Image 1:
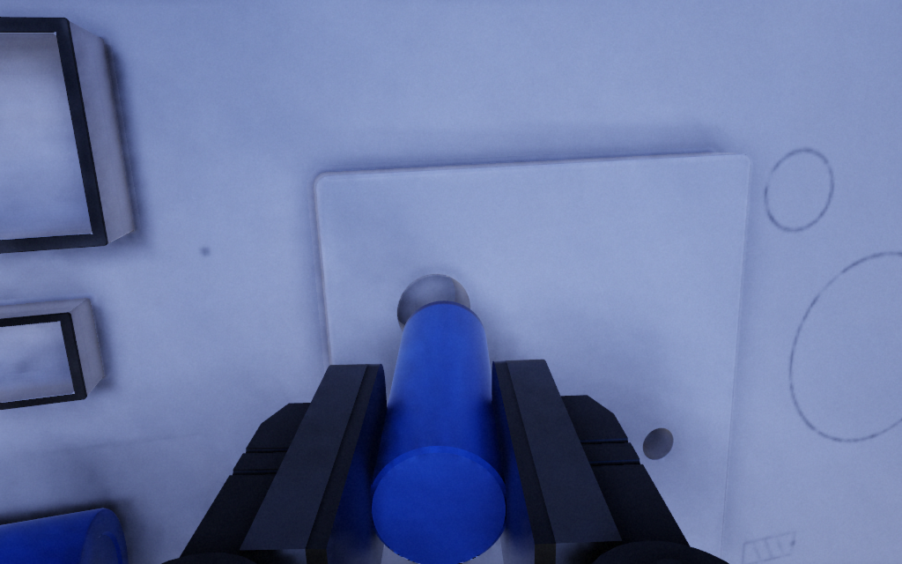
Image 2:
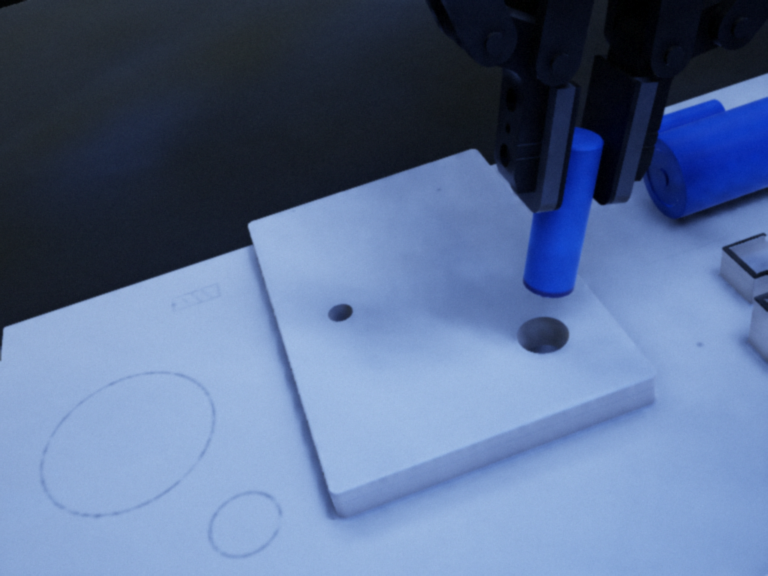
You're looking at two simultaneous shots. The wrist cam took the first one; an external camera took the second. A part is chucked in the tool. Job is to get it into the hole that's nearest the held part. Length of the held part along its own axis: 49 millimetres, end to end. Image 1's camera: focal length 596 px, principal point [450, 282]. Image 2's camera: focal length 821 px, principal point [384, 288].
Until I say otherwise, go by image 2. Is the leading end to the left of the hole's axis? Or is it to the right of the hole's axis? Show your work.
Leading end at [548, 284], hole at [542, 334]
Gap along the axis ≈ 21.4 mm
Pushed straight in, it lands at [551, 332]
Its miss has a component of 8.9 px to the right
Scale that way ≈ 3.09 px/mm
Offset = 8.9 / 3.09 = 2.9 mm
=> Right
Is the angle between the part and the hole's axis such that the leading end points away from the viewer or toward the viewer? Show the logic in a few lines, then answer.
If it were straight, the part would be seen about 48° from end-on
It's seen about 58° from end-on
Its rear end leans 58 - 48 = 10° away from the viewer, so its leading end points toward the viewer
=> Toward
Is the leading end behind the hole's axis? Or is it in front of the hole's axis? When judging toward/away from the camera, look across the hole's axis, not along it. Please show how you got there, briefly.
Image 2: leading end at [548, 284], hole at [542, 334]
Image 1: leading end at [444, 339], hole at [434, 311]
Let g be the gap along the axis, d the offset away from image 2's camera, and s the offset to the right in image 2
s ≈ 2.9 mm
In image 2 it looks 15.5 mm out along the axis: 0.7 g + 0.71 d - 0.01 s = 15.5
In image 1 it looks -2.1 mm across the axis (right is positive): -0.85 d - 0.53 s = -2.1
Solving: g = 21.5 mm, d = 0.7 mm
=> Behind
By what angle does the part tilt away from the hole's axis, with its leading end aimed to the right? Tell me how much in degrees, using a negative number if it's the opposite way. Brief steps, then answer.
Leading end at [548, 284]
30 mm back along its center line: [563, 199]
If it were straight, that would be at [542, 207]
The difference has a component of 21.5 px to the right
At about 3.52 px/mm, that's 21.5 / 3.52 = 6.1 mm
Its rear end leans asin(6.1 / 30) = 12° that way, so its leading end points to the left
=> -12
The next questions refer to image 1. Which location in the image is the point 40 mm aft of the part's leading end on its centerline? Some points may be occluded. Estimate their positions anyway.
[441, 461]
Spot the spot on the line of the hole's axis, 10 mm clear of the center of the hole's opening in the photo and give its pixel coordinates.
[444, 323]
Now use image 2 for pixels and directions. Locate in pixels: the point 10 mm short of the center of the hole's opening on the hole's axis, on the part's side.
[541, 312]
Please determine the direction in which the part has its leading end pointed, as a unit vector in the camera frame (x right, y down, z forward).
[-0.04, 0.83, 0.56]
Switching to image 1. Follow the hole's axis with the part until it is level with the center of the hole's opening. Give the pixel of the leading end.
[421, 310]
